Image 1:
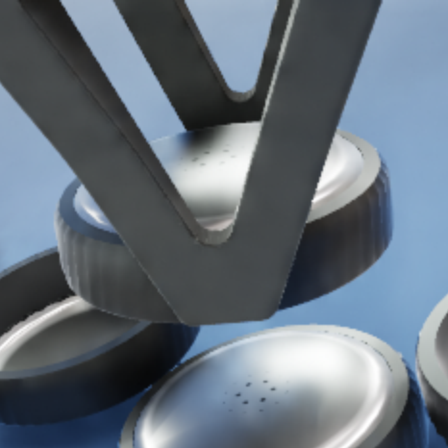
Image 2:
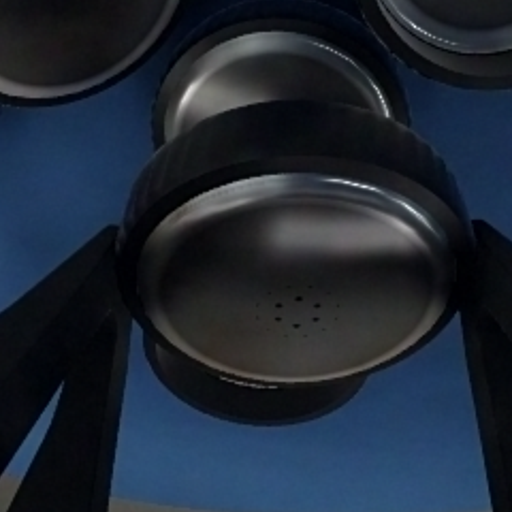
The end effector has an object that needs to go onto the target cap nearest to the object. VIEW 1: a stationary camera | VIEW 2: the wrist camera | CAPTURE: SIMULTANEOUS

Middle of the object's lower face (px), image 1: (227, 246)
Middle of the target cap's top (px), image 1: (255, 392)
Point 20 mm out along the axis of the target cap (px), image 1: (225, 300)
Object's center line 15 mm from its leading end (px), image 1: (215, 165)
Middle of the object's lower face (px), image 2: (294, 239)
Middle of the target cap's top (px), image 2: (277, 149)
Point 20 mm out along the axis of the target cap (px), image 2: (270, 202)
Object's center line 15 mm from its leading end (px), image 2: (297, 305)
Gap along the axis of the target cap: 27.7 mm
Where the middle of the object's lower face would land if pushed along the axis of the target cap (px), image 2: (300, 160)
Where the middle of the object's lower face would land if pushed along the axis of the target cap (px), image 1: (268, 375)
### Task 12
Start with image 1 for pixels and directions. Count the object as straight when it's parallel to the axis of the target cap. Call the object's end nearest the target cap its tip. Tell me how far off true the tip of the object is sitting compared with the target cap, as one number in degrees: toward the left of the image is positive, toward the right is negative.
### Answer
8°
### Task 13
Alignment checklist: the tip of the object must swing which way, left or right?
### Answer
right
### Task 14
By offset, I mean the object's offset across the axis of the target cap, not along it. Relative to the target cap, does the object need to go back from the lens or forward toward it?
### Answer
Forward toward the lens, 4.0 mm.
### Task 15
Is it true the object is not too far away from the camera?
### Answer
No
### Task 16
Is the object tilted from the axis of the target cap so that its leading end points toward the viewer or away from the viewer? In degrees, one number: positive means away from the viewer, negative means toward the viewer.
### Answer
-2
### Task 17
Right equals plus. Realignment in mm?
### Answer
-3.2 mm
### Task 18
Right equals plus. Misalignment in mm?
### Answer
3.2 mm
